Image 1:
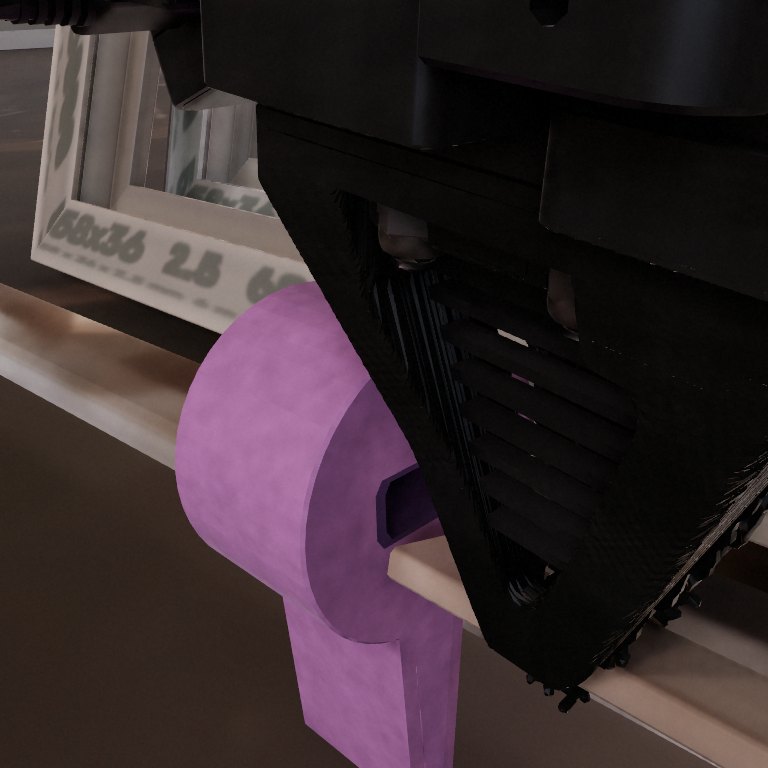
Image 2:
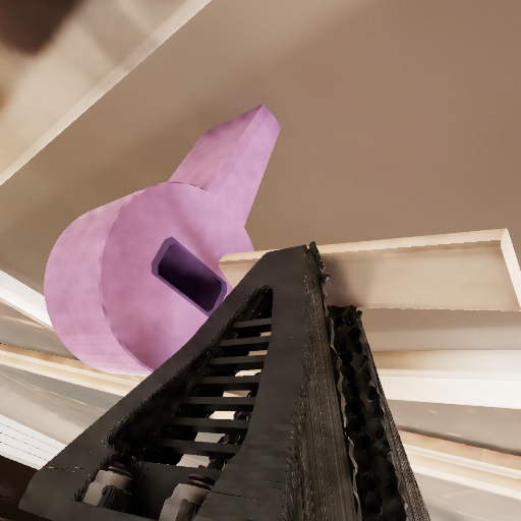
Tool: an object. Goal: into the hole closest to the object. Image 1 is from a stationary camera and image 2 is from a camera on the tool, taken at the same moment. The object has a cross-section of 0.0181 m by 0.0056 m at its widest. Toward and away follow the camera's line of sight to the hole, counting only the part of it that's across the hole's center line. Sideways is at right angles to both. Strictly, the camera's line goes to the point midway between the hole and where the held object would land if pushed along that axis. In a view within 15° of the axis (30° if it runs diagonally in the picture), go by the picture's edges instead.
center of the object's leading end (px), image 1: [427, 554]
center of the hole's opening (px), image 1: [433, 487]
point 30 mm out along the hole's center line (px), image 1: [573, 553]
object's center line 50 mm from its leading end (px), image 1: [699, 696]
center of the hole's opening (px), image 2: [191, 278]
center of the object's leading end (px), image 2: [236, 280]
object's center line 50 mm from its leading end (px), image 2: [376, 275]
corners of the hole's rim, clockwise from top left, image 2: [171, 240], [223, 284], [210, 314], [154, 271]
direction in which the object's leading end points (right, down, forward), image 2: [-0.71, 0.05, 0.70]
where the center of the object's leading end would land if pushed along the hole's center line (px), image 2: [219, 282]
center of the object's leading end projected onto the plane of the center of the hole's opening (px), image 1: [394, 536]
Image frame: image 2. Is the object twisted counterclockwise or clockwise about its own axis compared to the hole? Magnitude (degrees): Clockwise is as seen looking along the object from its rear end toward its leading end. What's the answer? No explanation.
clockwise, 15°
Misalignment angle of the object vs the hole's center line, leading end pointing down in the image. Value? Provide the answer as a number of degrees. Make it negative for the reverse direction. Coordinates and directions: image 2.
-4
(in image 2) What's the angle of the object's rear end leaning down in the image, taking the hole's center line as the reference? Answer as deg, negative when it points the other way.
4
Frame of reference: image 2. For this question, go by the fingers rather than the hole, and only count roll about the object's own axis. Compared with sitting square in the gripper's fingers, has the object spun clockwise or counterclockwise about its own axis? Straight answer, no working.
clockwise
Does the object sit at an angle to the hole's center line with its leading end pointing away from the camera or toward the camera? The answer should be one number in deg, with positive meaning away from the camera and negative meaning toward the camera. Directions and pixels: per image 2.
0
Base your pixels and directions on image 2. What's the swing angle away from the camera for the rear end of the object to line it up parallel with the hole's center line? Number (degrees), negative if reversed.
0
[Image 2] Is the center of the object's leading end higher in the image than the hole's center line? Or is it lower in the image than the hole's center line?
lower
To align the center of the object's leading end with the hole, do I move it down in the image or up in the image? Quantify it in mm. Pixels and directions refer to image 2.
up, 2 mm
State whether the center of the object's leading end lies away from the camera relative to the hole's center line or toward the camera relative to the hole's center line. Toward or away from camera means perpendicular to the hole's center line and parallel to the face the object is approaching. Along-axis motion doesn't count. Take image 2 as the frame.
away
